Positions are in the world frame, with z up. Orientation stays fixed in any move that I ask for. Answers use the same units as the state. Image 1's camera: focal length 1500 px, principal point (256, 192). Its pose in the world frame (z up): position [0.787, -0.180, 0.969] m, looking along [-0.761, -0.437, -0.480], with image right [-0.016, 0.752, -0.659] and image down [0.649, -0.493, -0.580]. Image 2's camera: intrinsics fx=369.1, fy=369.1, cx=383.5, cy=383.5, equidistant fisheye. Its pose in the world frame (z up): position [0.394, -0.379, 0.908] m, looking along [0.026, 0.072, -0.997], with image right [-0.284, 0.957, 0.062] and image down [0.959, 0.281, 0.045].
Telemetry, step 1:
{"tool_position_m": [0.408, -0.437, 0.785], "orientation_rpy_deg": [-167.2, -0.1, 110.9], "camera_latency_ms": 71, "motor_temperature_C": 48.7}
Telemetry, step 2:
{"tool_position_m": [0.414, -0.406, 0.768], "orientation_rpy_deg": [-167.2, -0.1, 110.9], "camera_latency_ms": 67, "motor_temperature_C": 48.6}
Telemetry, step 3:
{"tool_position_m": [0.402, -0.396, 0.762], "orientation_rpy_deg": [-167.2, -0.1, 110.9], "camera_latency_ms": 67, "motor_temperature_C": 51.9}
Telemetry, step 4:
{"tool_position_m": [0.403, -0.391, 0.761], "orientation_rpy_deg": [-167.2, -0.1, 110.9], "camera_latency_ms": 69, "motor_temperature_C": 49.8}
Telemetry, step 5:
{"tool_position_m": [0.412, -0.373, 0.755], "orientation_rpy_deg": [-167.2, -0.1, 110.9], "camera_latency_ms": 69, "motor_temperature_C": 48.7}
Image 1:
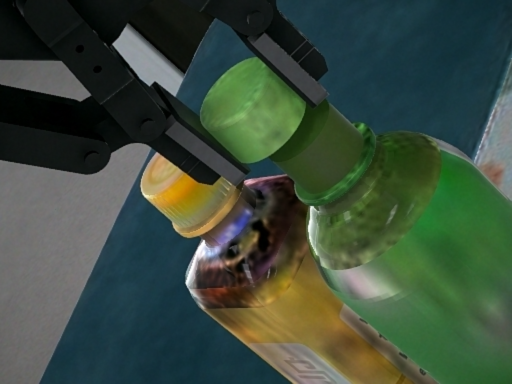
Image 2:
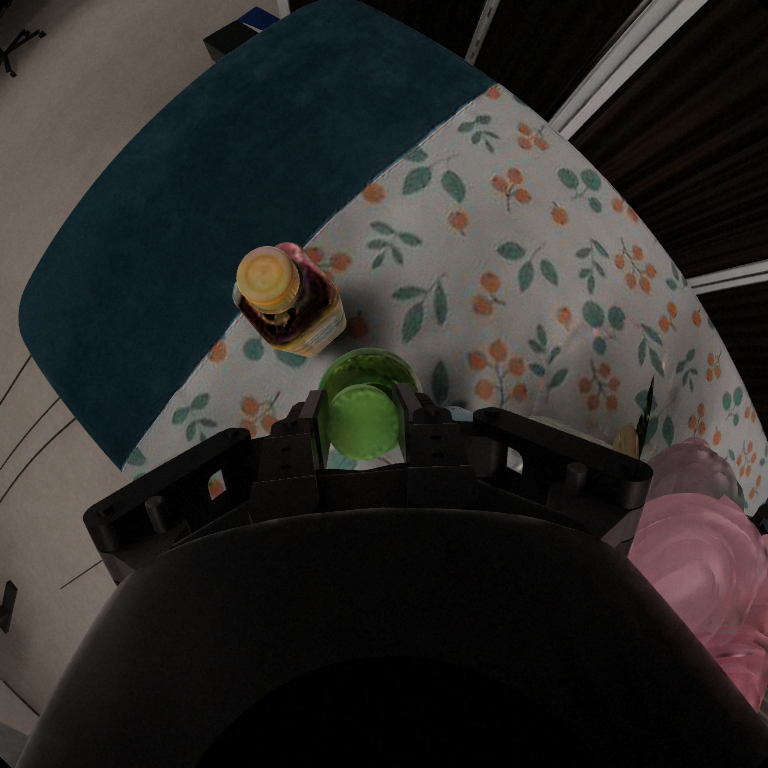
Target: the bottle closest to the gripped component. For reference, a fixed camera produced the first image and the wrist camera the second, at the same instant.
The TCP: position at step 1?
[0.408, -0.437, 0.785]
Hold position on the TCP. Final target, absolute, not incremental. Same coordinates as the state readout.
[0.412, -0.373, 0.755]
